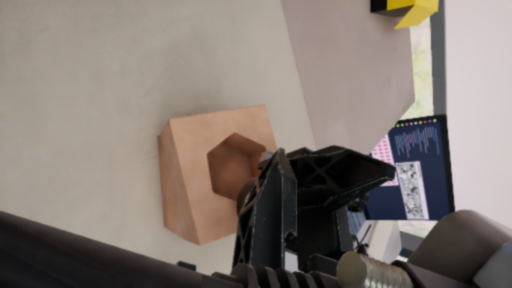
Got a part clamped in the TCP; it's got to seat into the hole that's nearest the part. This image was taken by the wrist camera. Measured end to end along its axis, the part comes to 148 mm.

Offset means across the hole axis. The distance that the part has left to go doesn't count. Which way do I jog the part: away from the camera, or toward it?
toward
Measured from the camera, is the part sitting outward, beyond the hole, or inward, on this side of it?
Outward
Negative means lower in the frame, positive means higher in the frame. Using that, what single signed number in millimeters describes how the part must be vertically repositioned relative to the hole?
+33.8 mm
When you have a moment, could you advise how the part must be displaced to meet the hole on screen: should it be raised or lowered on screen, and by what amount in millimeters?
Raised, 33.8 mm
